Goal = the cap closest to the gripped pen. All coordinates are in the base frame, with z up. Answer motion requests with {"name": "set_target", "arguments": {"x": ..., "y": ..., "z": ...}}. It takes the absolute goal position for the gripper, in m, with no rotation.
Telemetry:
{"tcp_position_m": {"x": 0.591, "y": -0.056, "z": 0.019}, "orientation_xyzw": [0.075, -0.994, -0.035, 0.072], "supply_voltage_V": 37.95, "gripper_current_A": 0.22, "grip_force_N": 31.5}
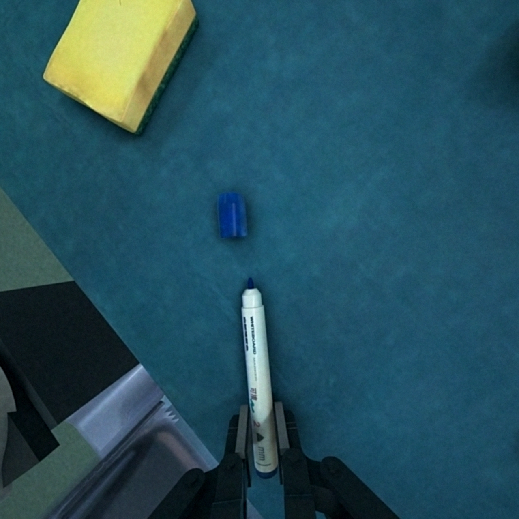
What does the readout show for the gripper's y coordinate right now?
-0.056 m
